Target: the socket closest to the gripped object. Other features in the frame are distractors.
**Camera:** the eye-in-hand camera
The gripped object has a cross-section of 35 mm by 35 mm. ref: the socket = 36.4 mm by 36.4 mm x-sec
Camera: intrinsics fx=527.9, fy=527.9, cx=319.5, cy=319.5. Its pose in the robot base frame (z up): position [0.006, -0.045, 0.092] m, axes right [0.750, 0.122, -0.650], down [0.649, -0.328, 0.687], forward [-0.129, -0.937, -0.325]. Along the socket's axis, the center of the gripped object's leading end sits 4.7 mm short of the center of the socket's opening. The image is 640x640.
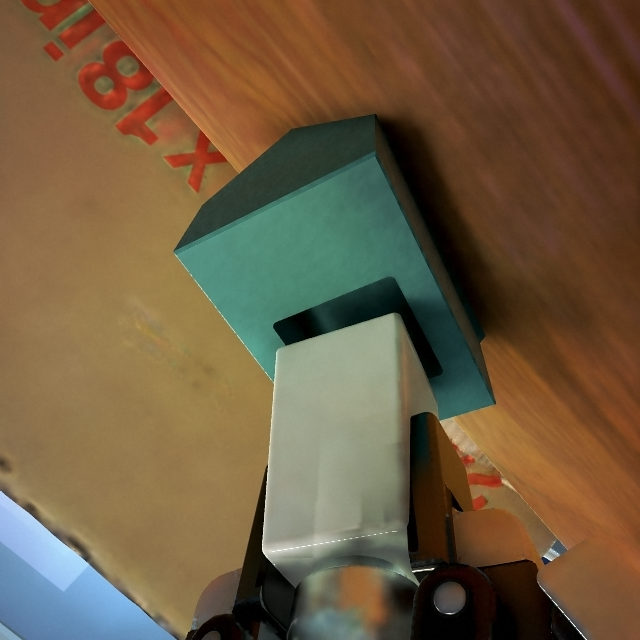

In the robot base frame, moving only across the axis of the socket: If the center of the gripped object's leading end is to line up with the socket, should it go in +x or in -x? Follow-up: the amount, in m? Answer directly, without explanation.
0.0025 m -x
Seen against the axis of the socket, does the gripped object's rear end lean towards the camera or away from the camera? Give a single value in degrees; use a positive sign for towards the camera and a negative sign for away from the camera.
-1
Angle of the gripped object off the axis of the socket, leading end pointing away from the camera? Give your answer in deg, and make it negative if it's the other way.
-1
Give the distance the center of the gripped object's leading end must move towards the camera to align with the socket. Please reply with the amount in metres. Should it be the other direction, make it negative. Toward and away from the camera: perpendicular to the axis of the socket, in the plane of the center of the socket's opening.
0.0053
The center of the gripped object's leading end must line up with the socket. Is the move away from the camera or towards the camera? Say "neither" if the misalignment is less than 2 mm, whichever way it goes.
towards
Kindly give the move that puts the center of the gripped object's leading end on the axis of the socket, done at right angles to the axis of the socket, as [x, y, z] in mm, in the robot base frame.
[-2.5, 4.3, -1.8]
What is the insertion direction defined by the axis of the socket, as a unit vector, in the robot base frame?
[-0.43, -0.56, -0.71]
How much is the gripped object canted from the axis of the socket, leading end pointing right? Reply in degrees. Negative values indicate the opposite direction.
-1
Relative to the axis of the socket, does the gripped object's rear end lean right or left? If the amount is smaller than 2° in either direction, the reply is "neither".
neither
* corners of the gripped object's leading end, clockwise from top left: (274, 347), (398, 308), (438, 401), (326, 429)
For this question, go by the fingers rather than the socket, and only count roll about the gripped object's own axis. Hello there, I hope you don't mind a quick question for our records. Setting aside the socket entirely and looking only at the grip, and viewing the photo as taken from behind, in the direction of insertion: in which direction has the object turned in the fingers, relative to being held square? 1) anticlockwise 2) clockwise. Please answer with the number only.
2
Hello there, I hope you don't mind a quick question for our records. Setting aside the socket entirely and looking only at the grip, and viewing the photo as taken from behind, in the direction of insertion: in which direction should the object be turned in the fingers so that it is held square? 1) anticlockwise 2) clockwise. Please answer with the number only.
1
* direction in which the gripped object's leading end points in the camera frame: [0.06, -0.60, 0.80]
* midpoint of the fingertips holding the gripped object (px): (364, 461)
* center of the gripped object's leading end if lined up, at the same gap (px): (359, 360)
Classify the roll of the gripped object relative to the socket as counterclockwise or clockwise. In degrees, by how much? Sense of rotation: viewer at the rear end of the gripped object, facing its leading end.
5° clockwise
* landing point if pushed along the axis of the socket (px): (359, 363)
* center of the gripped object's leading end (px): (359, 374)
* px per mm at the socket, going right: 3.6
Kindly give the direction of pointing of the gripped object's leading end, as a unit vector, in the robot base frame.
[-0.45, -0.54, -0.71]
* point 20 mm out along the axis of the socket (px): (358, 399)
